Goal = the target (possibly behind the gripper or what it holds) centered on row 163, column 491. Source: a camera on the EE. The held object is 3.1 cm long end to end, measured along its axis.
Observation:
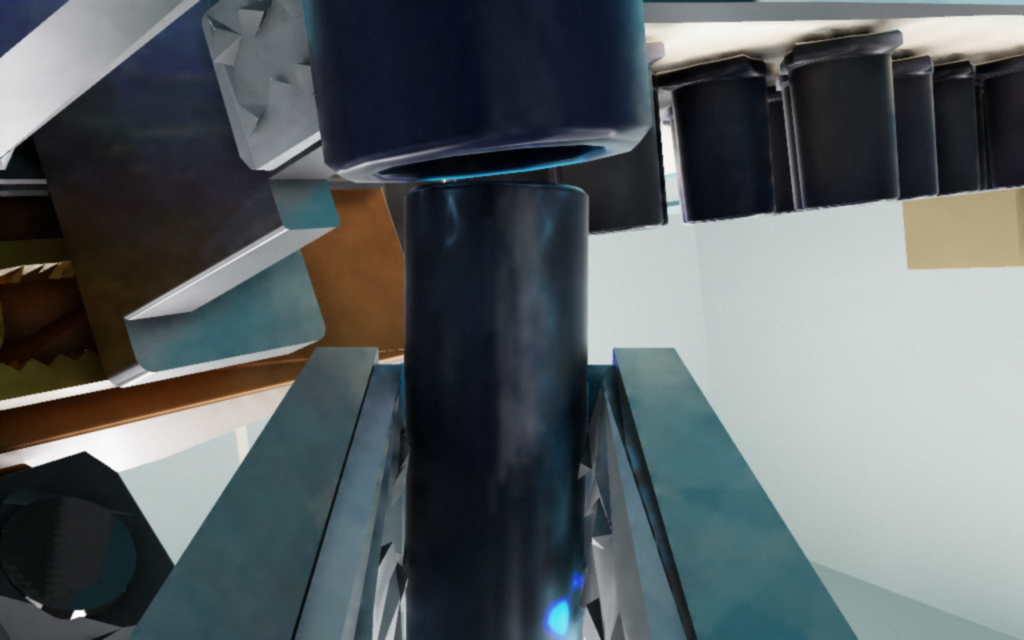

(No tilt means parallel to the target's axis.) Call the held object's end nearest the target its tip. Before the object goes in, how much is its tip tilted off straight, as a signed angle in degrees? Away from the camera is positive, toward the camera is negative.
+3°

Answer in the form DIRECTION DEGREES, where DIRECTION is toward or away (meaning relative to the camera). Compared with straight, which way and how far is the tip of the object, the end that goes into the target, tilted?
away 3

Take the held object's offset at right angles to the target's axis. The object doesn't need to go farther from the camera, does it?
No, it doesn't.

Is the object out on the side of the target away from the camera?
Yes

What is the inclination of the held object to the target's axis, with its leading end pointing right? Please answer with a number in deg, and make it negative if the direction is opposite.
7

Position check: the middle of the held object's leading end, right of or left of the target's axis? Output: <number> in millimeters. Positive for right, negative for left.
0.2

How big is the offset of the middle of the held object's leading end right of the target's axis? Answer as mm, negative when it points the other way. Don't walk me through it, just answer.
0.2

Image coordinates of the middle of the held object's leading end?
(496, 190)

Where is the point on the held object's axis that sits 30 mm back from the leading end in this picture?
(495, 625)

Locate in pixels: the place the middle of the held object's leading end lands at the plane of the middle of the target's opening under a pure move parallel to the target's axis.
(495, 174)
